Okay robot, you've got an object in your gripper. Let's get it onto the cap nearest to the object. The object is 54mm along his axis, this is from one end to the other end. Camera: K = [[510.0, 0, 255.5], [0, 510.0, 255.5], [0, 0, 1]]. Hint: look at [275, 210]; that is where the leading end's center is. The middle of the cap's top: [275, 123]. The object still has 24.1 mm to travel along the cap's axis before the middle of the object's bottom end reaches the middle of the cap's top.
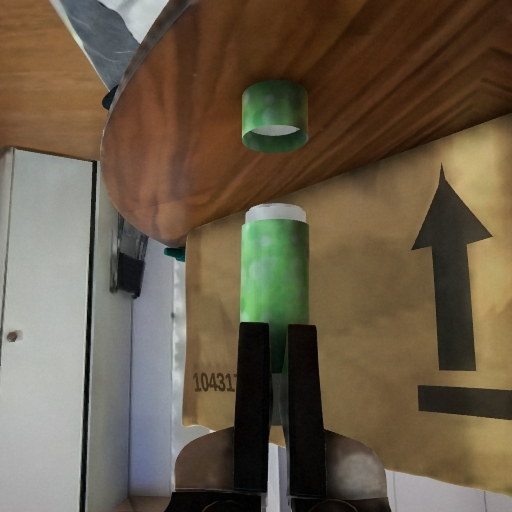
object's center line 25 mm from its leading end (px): [275, 303]
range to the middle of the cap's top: 14.5 cm
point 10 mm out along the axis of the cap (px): [275, 158]
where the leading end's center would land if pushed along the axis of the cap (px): [274, 126]

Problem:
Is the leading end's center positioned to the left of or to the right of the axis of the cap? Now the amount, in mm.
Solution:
0 mm

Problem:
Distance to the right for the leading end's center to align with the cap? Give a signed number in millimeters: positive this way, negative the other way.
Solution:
0

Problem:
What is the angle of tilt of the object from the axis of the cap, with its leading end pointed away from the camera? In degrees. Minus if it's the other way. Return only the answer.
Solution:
-1

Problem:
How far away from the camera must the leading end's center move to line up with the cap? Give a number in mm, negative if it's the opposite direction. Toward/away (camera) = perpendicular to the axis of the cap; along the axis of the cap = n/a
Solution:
-2

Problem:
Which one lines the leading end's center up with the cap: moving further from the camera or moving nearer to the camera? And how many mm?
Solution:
2 mm nearer
